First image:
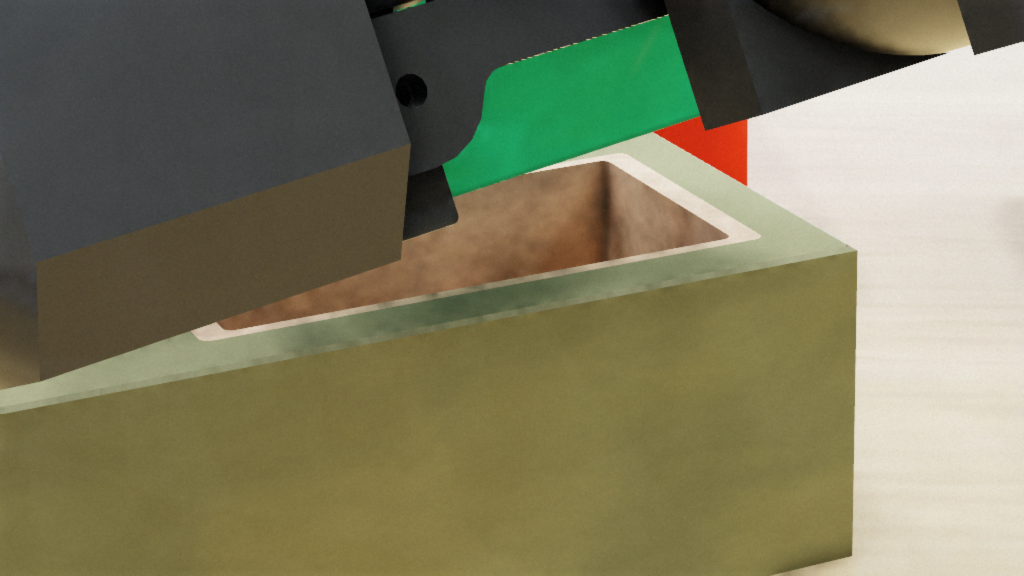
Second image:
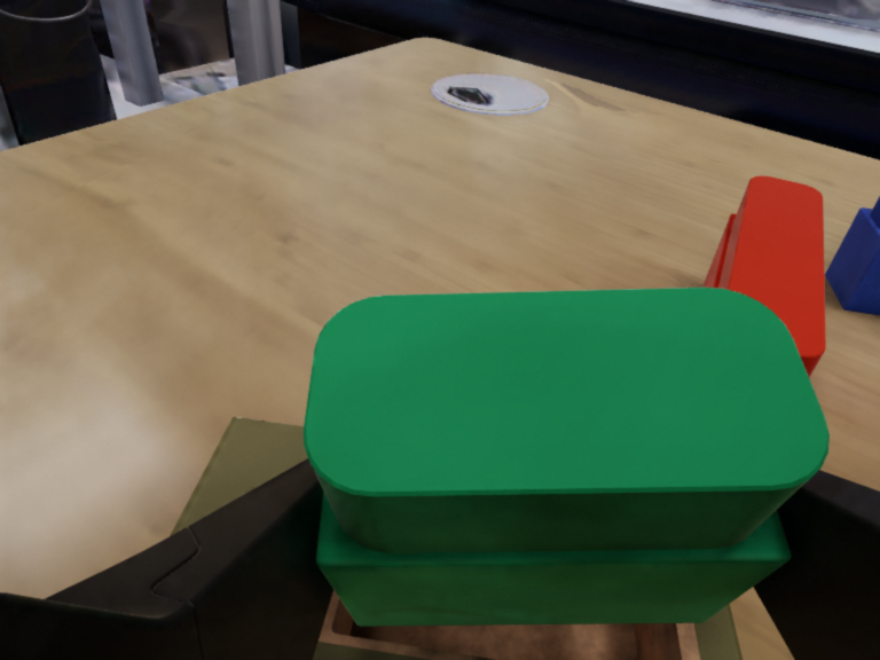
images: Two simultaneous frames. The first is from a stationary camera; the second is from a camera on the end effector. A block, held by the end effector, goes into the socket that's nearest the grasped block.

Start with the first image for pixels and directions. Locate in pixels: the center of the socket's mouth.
[431, 239]

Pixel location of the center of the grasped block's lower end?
[435, 121]

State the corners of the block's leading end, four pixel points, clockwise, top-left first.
[154, 130], [577, 2], [712, 113], [273, 257]

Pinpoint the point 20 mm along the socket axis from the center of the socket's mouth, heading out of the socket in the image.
[425, 89]

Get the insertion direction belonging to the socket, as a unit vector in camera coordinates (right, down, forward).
[0.03, 0.93, 0.35]

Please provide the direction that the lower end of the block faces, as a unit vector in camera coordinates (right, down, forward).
[-0.03, 0.80, 0.59]

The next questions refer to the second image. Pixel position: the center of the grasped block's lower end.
[522, 537]

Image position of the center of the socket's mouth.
[509, 573]

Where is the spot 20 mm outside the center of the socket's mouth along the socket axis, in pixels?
[523, 517]

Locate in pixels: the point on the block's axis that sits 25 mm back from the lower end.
[533, 487]

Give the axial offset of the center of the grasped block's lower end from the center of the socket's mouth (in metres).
0.016

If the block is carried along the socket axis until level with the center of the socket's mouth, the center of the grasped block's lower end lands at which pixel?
[511, 581]

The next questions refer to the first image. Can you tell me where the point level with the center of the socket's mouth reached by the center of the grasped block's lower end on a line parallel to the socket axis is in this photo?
[440, 242]

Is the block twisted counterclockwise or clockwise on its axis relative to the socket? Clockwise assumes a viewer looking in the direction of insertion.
counterclockwise

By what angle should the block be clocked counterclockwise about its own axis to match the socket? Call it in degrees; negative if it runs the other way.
-8

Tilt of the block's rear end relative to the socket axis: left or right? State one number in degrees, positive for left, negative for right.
-3

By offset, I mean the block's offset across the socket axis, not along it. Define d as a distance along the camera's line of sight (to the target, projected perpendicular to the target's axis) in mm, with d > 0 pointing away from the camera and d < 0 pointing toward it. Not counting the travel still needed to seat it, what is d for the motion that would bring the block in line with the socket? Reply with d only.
1

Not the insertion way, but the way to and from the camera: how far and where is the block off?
1 mm too close to the camera

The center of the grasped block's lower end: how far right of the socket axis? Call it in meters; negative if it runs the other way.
0.001

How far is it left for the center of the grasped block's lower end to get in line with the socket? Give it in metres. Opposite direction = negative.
0.001

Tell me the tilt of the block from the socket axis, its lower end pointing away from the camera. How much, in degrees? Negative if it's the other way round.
16

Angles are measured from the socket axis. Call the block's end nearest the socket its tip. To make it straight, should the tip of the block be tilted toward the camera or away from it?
The tip should be tilted 16° toward the camera.
